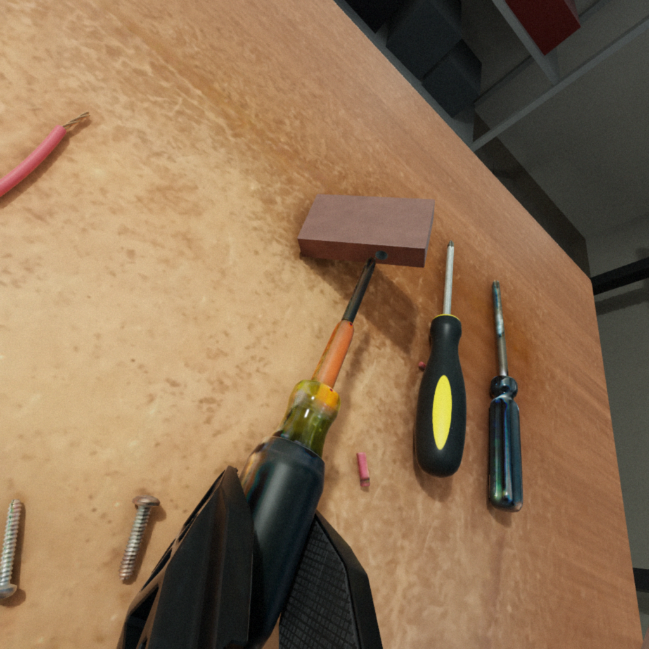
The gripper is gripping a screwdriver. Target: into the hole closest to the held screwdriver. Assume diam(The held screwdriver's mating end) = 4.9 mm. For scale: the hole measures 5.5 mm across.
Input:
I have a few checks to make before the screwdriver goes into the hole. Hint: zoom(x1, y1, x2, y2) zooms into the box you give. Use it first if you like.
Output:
zoom(320, 220, 430, 330)
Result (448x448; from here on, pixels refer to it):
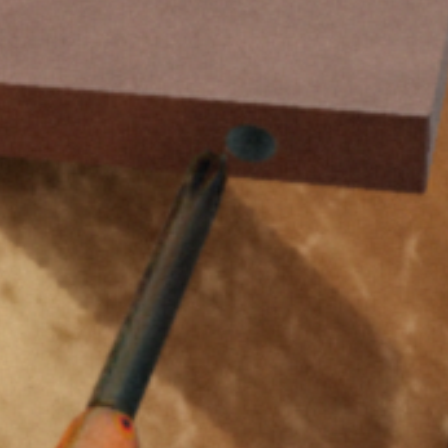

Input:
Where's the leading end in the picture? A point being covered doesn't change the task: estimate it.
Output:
[215, 157]

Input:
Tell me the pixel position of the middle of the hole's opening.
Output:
[250, 143]

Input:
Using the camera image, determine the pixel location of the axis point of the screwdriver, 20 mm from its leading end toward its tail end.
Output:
[159, 291]

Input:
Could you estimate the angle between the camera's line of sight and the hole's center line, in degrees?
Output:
45.6

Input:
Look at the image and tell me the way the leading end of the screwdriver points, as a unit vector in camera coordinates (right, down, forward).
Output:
[0.35, -0.77, 0.53]

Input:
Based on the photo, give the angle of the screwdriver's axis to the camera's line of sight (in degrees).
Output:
46.7

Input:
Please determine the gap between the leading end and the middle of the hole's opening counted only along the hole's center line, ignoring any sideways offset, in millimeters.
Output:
6.3

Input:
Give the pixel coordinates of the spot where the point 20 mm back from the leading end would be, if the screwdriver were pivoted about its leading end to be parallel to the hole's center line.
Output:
[175, 295]

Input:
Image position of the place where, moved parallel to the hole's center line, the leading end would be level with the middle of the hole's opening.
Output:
[227, 117]

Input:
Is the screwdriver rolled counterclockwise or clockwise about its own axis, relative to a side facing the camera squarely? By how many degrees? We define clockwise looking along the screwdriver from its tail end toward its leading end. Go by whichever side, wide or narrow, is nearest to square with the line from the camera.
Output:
19.4° counterclockwise

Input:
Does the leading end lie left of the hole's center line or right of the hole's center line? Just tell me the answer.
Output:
Left

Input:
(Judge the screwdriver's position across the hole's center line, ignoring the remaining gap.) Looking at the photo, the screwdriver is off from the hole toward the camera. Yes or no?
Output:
Yes

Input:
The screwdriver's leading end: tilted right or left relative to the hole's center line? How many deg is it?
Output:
4.9° right
